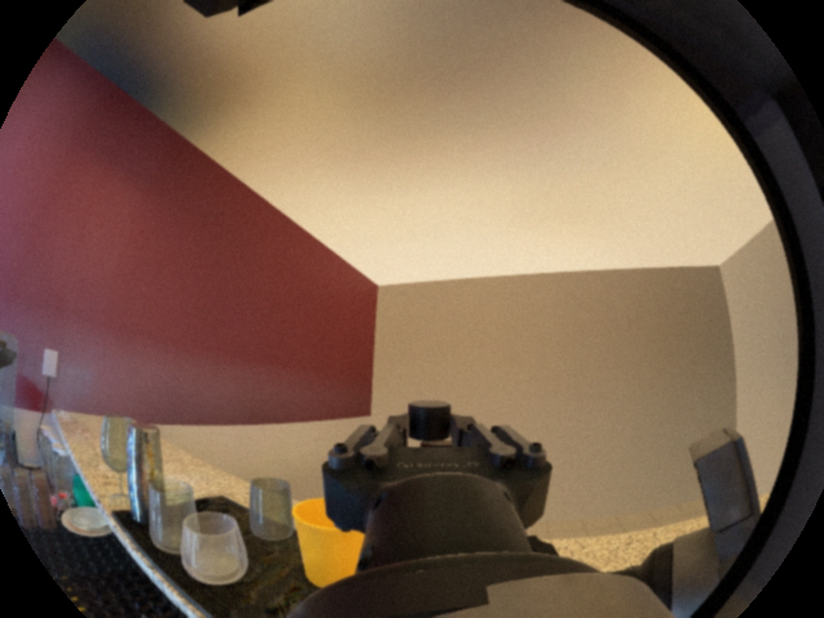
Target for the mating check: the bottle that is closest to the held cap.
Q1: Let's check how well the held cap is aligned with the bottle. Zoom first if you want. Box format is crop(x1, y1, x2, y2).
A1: crop(360, 370, 490, 500)
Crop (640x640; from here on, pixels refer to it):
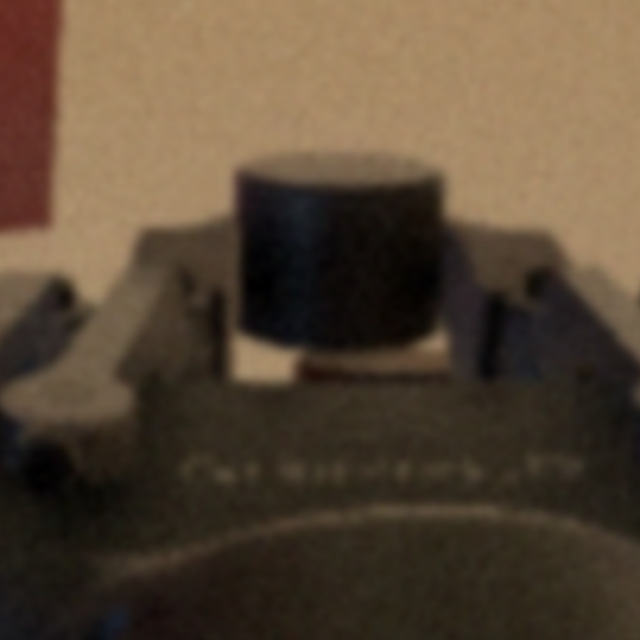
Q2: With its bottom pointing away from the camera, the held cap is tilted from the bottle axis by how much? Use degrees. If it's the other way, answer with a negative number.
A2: 8
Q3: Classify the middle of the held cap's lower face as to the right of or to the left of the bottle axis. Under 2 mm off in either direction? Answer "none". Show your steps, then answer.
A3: Bottom at (336, 323), bottle at (386, 358)
Gap along the axis ≈ 6.0 mm
Pushed straight on, it lands at (335, 362)
Its miss has a component of 50.7 px to the left
Scale that way ≈ 6.72 px/mm
Offset = 50.7 / 6.72 = 7.5 mm
So: left
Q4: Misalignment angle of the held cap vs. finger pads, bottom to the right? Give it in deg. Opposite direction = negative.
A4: 0
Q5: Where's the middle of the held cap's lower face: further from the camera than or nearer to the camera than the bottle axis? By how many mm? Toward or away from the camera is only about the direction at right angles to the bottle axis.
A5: Hard to tell from this view: probably between 9.0 mm nearer and 16.0 mm further. I'd look again from closer, or from another side.
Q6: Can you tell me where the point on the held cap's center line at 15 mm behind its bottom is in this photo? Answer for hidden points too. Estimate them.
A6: (339, 226)
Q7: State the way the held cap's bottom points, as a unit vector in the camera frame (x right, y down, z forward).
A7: [-0.02, 0.99, -0.13]
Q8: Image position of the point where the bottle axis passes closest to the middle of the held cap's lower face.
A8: (387, 320)
